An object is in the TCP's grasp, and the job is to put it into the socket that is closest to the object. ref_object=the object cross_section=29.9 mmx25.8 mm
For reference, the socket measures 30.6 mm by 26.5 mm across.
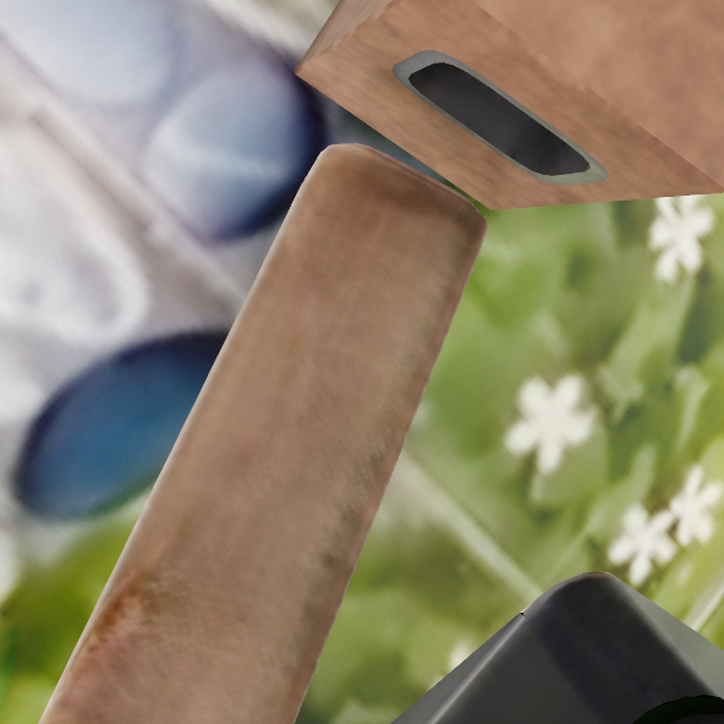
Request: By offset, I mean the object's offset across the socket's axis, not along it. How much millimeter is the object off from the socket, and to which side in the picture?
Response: 7.4 mm to the left
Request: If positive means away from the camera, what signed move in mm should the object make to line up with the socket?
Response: -4.3 mm
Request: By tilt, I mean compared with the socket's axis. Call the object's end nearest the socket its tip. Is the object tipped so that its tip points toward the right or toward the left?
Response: Its tip points toward the left.
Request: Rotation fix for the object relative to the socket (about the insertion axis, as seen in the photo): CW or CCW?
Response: CW
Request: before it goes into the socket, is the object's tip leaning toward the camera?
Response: no
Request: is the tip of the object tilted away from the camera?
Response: yes
